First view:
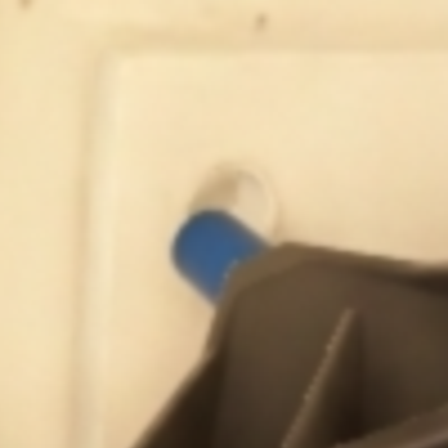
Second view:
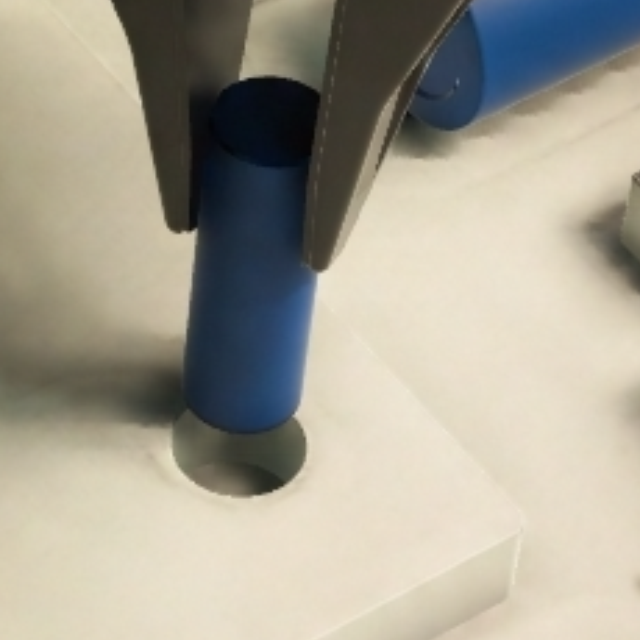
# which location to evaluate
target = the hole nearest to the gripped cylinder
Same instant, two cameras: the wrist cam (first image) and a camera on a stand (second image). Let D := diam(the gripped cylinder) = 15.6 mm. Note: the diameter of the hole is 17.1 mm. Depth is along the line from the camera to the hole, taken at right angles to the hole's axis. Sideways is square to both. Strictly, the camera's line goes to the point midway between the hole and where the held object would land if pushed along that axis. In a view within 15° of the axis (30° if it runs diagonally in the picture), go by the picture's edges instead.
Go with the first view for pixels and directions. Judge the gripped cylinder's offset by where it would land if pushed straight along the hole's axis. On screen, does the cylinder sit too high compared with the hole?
No
